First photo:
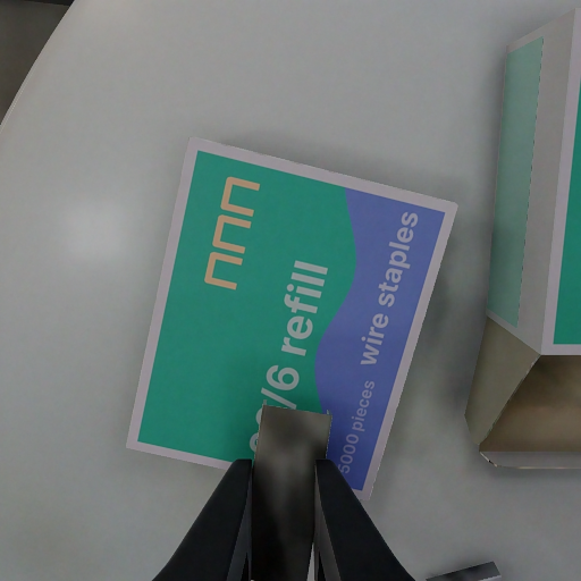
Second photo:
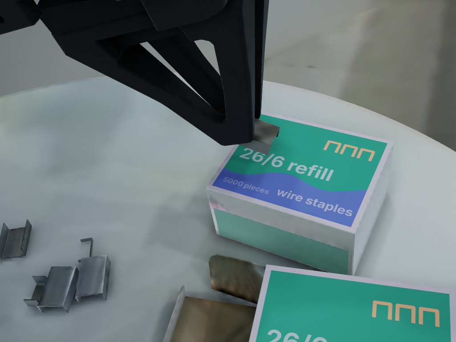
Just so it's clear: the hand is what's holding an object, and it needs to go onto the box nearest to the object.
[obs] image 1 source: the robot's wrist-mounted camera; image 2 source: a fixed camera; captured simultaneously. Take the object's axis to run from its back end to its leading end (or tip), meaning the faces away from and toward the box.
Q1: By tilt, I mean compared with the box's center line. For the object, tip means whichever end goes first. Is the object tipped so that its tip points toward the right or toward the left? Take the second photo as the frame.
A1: Its tip points toward the left.
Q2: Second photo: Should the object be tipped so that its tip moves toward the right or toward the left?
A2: Its tip should move toward the right.
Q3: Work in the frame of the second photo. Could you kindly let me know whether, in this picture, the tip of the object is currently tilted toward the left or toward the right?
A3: The tip is tilted toward the left.
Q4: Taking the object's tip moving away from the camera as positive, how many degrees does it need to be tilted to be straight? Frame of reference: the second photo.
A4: -3.3°
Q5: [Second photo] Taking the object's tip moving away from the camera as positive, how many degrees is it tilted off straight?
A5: 3.3°
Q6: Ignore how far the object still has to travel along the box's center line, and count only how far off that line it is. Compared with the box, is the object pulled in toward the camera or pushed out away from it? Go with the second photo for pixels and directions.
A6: Pushed out
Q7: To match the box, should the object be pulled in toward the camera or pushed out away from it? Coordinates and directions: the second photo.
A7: Pulled in
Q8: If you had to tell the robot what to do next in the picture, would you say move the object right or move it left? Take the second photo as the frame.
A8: I'd say move it right.
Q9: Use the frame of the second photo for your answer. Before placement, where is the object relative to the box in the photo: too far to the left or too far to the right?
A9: It's too far to the left.
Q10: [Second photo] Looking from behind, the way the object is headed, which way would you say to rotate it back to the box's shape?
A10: Clockwise.
